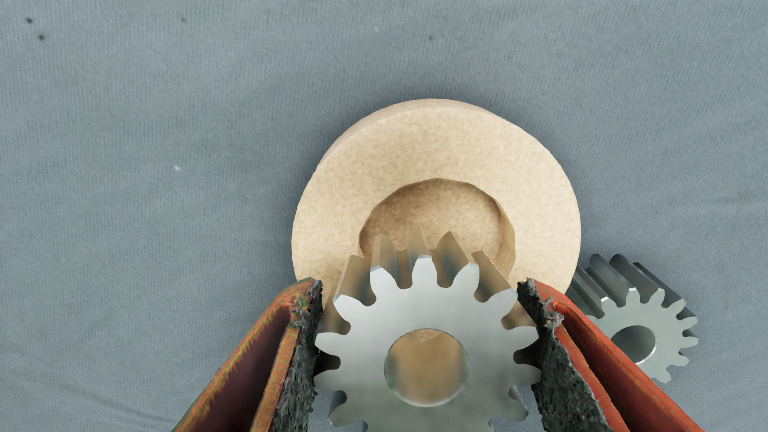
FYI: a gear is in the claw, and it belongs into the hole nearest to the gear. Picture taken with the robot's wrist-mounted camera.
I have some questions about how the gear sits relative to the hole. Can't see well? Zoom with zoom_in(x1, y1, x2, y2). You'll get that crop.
zoom_in(190, 22, 600, 432)
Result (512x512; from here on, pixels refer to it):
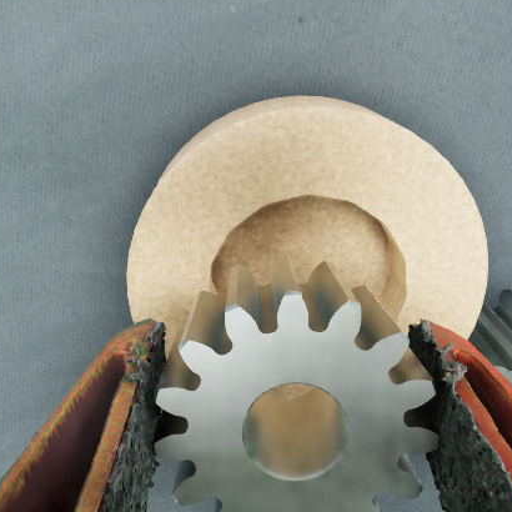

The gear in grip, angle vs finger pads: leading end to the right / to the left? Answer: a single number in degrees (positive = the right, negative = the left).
0

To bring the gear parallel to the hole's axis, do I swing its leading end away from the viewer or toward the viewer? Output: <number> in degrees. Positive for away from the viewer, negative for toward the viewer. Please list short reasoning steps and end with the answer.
If it were straight, the gear would be seen about 34° from end-on
It's seen about 24° from end-on
Its rear end leans 34 - 24 = 10° toward the viewer, so its leading end points away from the viewer
Final answer: -10
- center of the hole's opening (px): (307, 291)
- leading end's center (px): (284, 362)
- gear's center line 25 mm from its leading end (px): (295, 431)
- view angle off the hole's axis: 27°
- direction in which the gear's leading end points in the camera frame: [0.01, -0.19, 0.98]
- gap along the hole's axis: 27.5 mm
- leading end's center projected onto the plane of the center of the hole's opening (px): (275, 297)
